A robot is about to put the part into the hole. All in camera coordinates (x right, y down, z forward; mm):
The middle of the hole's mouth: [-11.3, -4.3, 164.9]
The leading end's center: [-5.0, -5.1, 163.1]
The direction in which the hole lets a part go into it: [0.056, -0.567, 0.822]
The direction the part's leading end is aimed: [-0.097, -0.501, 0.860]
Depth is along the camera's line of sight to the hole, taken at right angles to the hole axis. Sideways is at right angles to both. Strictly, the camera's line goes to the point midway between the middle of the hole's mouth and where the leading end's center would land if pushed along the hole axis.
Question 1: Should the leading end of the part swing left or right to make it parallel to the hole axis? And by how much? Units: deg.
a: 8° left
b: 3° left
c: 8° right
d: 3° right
c
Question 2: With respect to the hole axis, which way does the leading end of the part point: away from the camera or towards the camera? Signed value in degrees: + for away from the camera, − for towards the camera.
6
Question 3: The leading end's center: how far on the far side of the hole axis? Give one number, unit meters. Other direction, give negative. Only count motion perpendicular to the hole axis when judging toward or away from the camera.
-0.0028
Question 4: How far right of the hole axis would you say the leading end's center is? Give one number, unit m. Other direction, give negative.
0.0059
